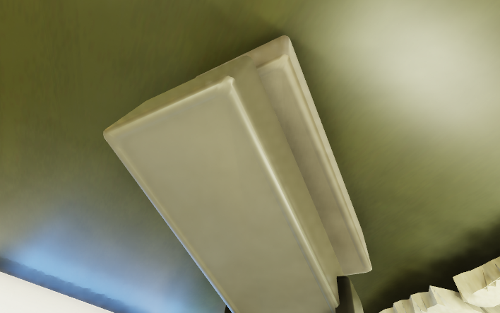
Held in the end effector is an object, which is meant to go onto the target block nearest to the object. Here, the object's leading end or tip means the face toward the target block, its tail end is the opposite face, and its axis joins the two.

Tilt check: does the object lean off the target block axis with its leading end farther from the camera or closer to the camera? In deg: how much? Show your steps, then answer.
Leading end at (262, 212)
20 mm back along its center line: (256, 247)
If it were straight, that would be at (259, 251)
The difference has a component of 3.1 px closer to the camera
At about 1.59 px/mm, that's 3.1 / 1.59 = 1.9 mm
Its tail end leans asin(1.9 / 20) = 5° that way, so its leading end points farther from the camera
Answer: Farther, 5°
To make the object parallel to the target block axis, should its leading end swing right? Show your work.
Leading end at (262, 212)
20 mm back along its center line: (256, 247)
If it were straight, that would be at (259, 251)
The difference has a component of 3.0 px left
At about 2.59 px/mm, that's 3.0 / 2.59 = 1.2 mm
Its tail end leans asin(1.2 / 20) = 3° that way, so its leading end points right
Answer: No
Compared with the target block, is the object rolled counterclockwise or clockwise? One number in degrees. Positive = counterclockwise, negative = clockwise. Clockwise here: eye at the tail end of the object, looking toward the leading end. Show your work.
Across its leading end, its midline runs from (218, 222) to (313, 201)
Matched to the target block, that would run from (218, 223) to (313, 201)
So it's rolled about 0°
Answer: 0
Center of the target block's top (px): (291, 203)
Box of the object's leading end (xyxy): [142, 52, 354, 304]
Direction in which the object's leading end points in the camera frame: [0.19, -0.51, 0.84]
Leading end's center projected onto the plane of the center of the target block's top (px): (264, 200)
